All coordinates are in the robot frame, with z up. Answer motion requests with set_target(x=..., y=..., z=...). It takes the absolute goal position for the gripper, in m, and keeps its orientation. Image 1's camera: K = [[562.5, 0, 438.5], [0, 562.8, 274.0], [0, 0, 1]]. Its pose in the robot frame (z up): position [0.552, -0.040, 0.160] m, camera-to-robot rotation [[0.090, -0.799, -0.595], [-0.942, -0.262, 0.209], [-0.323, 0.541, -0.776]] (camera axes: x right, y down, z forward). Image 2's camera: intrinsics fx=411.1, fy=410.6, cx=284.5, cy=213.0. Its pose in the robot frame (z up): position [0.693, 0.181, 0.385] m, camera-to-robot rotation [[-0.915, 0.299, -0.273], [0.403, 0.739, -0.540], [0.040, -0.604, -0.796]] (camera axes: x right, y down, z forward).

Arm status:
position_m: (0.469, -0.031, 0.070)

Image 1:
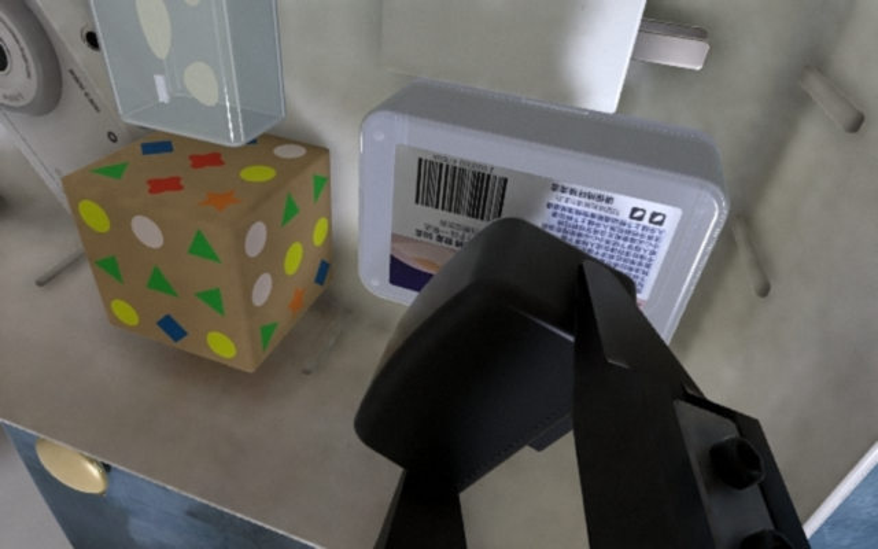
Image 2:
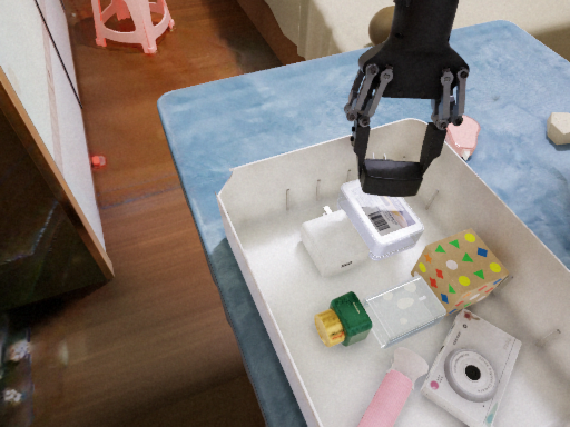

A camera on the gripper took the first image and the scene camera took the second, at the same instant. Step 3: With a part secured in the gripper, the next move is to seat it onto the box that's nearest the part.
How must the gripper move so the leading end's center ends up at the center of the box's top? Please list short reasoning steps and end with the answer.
Now at (0.469, -0.031, 0.070)
Move by (0.000, 0.001, -0.031)
x: 0.469 + 0.000 = 0.469
y: -0.031 + 0.001 = -0.030
z: 0.070 - 0.031 = 0.039
=> set_target(x=0.469, y=-0.030, z=0.039)
